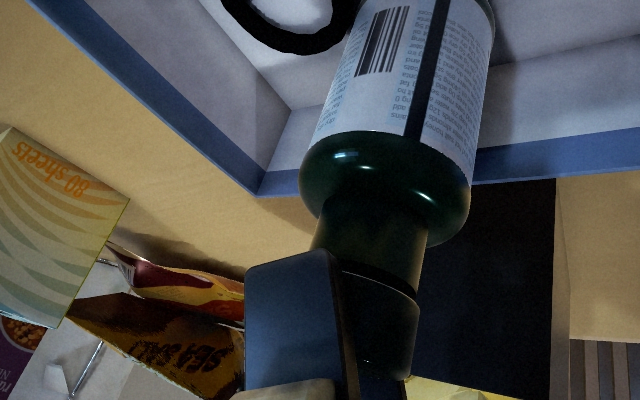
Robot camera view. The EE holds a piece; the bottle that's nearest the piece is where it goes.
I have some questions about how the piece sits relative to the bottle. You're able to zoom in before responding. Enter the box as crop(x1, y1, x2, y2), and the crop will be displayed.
crop(210, 160, 450, 400)
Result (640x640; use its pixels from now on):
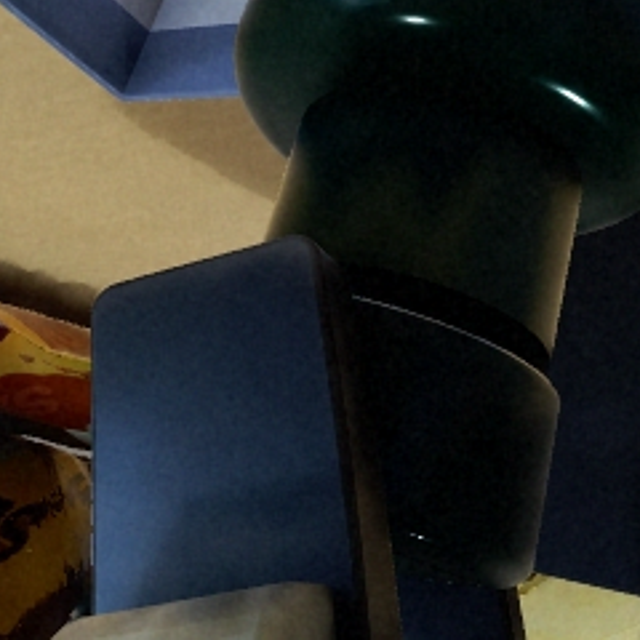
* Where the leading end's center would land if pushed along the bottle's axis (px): (369, 320)

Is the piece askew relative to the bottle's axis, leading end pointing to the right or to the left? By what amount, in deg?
Left, 0.6 degrees
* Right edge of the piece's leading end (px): (557, 404)
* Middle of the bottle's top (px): (395, 328)
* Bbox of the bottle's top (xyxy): [249, 260, 550, 387]
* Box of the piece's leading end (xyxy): [171, 274, 561, 414]

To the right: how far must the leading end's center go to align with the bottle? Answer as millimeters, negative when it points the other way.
2.8

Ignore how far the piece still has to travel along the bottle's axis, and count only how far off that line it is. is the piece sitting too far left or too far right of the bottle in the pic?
too far left
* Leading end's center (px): (361, 350)
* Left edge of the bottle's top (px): (247, 286)

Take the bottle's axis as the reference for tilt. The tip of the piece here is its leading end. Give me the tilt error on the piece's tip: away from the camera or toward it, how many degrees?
Toward the camera, 3.8°

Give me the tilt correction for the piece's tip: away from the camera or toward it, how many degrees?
Away from the camera, 3.8°
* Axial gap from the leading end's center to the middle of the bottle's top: 3.3 mm
